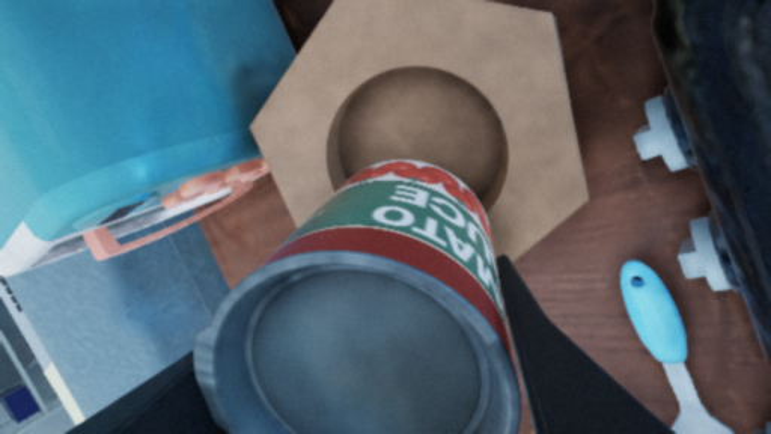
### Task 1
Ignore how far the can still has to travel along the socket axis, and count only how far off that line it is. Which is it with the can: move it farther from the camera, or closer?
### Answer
Move it closer to the camera, 29.5 mm.
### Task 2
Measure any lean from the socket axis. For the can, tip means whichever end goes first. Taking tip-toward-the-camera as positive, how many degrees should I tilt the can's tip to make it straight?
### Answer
4 degrees
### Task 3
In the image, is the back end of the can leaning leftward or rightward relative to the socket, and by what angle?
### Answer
Leftward, 2°
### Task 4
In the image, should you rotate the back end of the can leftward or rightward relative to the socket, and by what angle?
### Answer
Rightward, 2°
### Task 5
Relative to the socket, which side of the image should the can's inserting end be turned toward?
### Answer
Left
